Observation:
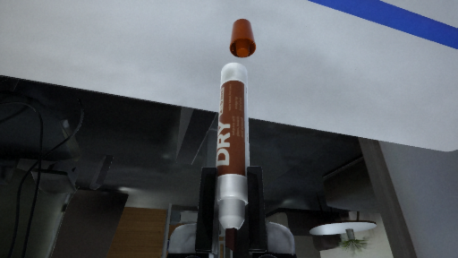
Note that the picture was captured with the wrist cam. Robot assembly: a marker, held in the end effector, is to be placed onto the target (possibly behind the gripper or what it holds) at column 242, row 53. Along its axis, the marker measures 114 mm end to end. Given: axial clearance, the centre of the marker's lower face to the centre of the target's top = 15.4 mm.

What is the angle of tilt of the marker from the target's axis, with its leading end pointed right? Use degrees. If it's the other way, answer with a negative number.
1

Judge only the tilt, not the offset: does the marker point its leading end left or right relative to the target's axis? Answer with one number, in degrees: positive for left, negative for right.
-1

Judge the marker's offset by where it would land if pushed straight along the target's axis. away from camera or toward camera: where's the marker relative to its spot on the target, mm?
away from camera, 2.1 mm

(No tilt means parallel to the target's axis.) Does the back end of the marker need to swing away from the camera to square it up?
Yes

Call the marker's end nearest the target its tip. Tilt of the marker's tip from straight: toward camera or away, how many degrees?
Away, 6°
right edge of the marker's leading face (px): [247, 71]
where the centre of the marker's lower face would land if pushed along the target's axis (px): [233, 55]
